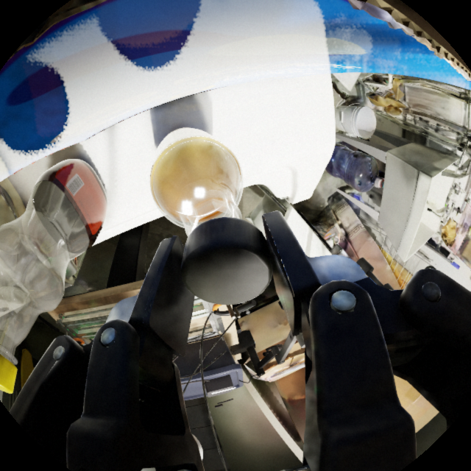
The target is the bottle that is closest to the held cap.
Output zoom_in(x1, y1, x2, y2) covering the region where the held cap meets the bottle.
zoom_in(130, 160, 280, 310)
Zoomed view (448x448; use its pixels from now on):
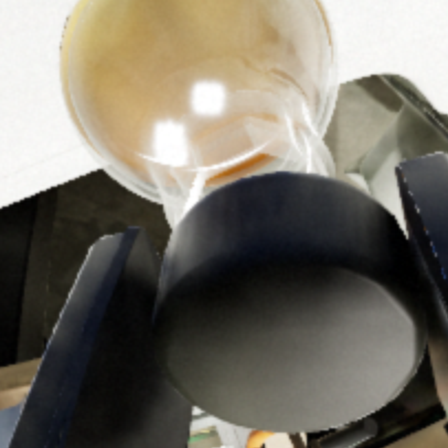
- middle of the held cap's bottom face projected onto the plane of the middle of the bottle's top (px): [256, 203]
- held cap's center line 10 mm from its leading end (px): [289, 338]
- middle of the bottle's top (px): [261, 219]
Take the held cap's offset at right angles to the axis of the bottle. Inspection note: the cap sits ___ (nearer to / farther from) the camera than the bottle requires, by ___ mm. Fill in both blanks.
Nearer to, 2.9 mm
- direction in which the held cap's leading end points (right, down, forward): [-0.04, -0.58, 0.81]
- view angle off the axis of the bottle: 36.1°
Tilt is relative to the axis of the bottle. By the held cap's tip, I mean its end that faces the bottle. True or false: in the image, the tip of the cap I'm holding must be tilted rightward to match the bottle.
False
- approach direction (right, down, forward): [-0.30, -0.55, 0.78]
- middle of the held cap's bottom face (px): [288, 277]
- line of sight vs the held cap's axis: 40.5°
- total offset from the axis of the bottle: 2.9 mm
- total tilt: 15.1°
